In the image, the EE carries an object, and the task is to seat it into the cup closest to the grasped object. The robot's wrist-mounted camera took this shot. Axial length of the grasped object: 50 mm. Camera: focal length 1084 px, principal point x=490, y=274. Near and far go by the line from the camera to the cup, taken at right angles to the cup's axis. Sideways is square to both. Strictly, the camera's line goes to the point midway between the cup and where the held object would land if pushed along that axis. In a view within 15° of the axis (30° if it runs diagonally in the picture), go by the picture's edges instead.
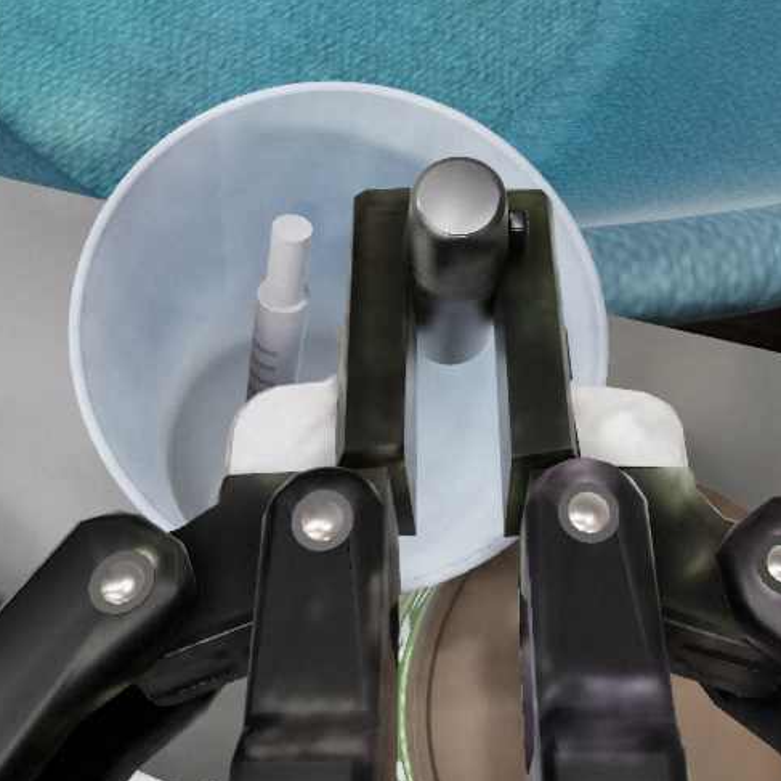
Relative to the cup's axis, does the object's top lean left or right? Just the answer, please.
Left
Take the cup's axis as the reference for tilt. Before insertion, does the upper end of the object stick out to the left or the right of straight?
left
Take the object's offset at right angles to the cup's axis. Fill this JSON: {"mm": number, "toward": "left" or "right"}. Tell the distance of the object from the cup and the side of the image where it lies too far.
{"mm": 13.3, "toward": "right"}
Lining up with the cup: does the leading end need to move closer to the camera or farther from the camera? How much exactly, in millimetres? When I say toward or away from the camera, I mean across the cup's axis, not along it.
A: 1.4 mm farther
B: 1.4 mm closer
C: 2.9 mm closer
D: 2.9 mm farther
D
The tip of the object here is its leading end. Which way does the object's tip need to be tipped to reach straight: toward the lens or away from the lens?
Toward the lens, by 7°.
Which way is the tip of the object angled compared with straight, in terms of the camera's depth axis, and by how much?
Away from the camera, 7°
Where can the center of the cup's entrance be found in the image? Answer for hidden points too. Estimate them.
x=354, y=318
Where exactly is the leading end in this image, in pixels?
x=449, y=324
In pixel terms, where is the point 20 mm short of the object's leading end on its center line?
x=452, y=283
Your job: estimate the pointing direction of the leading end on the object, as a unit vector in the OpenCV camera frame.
[-0.05, 0.31, 0.95]
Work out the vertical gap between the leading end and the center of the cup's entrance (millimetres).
26.5
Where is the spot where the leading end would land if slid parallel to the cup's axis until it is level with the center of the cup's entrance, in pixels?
x=416, y=371
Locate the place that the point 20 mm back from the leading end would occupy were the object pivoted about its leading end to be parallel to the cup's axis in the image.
x=482, y=277
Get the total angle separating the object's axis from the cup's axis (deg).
11
